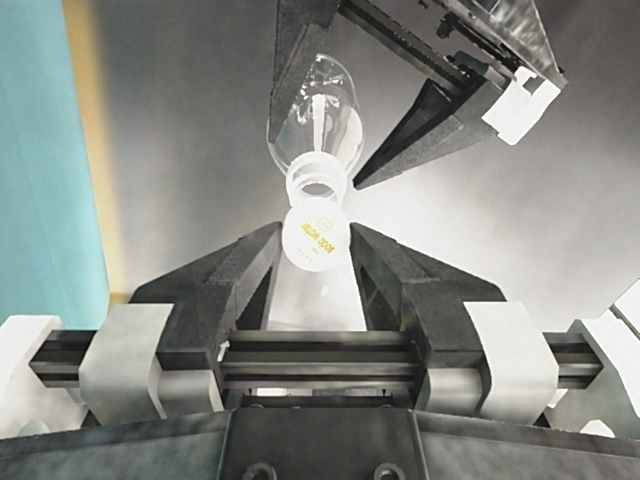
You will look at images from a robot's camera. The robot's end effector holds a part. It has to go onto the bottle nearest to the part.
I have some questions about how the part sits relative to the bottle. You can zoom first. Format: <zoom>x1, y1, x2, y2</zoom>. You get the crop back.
<zoom>260, 170, 400, 310</zoom>
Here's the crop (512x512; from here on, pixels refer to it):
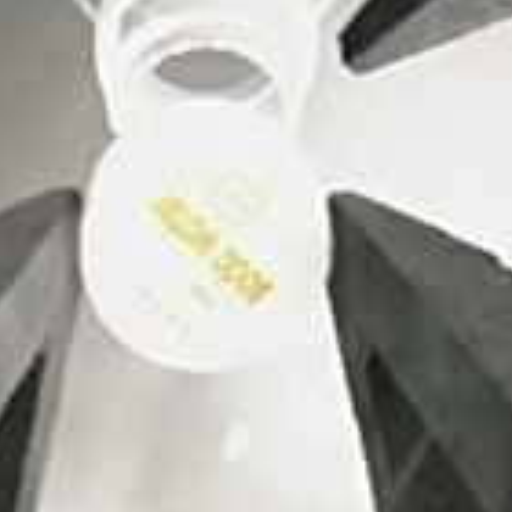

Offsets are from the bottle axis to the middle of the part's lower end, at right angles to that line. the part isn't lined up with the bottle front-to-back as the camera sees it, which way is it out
back, away from the camera

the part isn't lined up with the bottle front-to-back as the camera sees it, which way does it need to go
forward, toward the camera

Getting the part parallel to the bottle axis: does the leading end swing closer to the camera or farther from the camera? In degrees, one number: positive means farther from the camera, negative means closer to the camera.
-22

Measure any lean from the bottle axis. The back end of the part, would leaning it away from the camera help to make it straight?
Yes
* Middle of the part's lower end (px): [204, 216]
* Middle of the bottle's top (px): [205, 118]
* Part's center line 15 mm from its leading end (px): [204, 246]
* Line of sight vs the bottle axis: 32°
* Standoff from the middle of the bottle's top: 11 mm
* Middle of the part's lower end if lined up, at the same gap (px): [206, 165]
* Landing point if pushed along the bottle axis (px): [203, 168]
